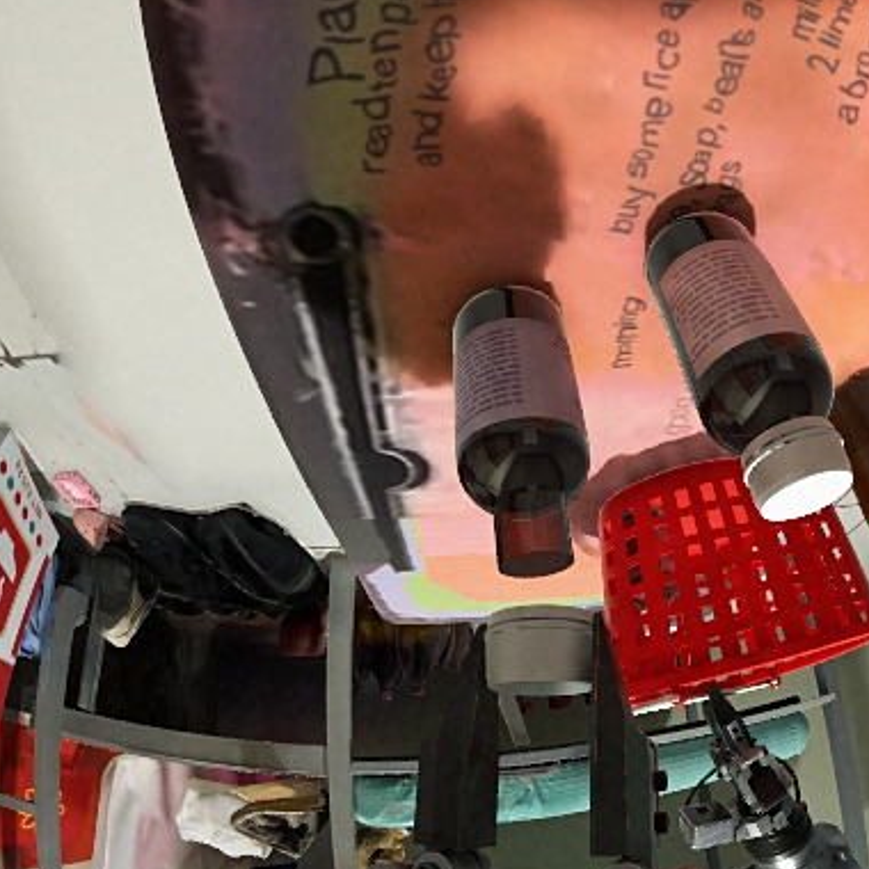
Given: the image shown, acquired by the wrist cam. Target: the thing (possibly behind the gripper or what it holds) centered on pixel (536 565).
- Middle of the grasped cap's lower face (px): (543, 619)
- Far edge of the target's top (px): (537, 577)
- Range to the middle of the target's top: 14.7 cm
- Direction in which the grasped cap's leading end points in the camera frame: [-0.01, -0.82, 0.57]
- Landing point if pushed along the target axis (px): (535, 560)

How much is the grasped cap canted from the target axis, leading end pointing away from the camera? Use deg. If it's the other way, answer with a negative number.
2

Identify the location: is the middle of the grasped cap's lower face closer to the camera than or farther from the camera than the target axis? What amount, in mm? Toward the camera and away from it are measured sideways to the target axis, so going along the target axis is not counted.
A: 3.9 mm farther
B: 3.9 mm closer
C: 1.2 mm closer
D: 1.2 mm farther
B

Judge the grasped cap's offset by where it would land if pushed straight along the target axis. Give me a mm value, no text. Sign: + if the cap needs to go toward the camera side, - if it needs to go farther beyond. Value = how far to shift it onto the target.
-3.9

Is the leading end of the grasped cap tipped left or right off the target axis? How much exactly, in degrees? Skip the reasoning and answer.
Right, 7 deg
